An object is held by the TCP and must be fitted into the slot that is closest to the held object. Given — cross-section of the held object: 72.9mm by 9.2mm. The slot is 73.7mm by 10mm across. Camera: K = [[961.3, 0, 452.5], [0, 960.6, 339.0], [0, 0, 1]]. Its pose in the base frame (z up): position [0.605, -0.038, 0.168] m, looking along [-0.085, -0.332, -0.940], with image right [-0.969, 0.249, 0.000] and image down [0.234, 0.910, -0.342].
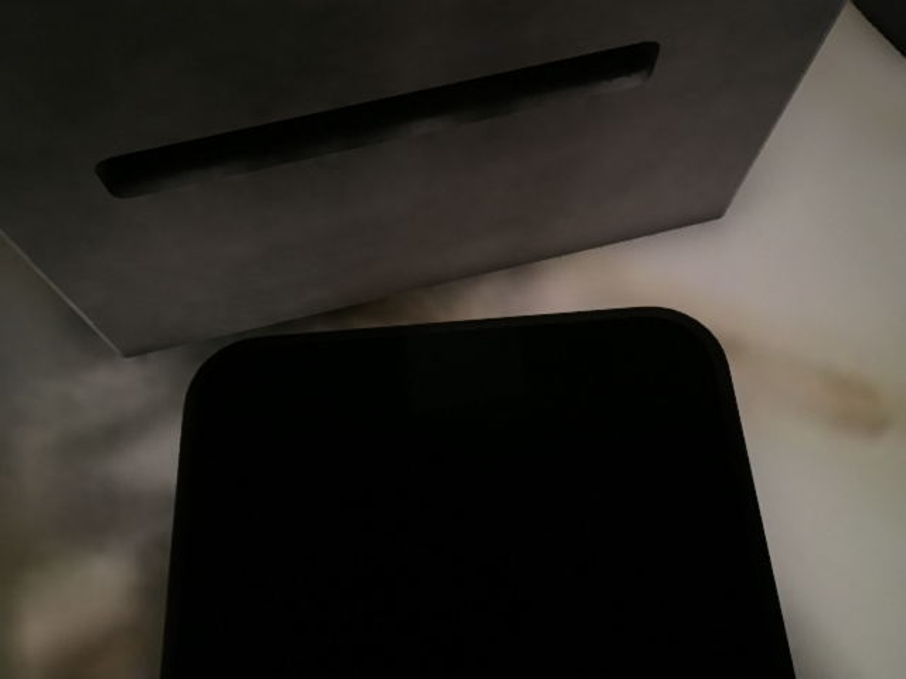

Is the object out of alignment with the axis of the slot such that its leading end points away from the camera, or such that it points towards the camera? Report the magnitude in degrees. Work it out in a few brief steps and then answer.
If it were straight, the object would be seen about 70° from end-on
It's seen about 61° from end-on
Its tail end leans 70 - 61 = 9° towards the camera, so its leading end points away from the camera
So: Away, 9°
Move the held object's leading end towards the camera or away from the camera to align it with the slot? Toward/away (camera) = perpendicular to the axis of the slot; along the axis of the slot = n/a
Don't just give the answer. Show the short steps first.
Leading end at [451, 332], slot at [386, 120]
Gap along the axis ≈ 23.6 mm
Pushed straight in, it lands at [411, 188]
Its miss has a component of 71.5 px away from the camera
Scale that way ≈ 3.73 px/mm
Offset = 71.5 / 3.73 = 19.2 mm
So: Towards
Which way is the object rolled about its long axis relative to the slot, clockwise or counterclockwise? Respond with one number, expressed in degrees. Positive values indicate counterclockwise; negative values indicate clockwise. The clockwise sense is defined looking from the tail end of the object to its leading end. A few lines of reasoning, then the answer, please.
Across its leading end, its midline runs from [228, 349] to [677, 314]
Matched to the slot, that would run from [225, 344] to [676, 319]
So it's rolled about 2° counterclockwise
So: 2
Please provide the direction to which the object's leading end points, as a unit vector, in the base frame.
[-0.19, -0.97, -0.15]
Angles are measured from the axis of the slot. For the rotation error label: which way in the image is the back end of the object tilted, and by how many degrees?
Left, 10°
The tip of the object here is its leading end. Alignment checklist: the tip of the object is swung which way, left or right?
right
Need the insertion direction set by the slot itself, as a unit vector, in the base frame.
[0.00, -1.00, 0.00]
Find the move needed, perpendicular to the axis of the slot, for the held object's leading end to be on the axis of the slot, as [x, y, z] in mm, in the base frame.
[2.6, 0.0, 19.0]
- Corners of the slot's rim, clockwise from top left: [88, 162], [664, 37], [649, 83], [115, 201]
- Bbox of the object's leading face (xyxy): [219, 298, 682, 363]
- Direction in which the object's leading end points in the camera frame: [-0.05, -0.88, 0.48]
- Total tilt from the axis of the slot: 14°
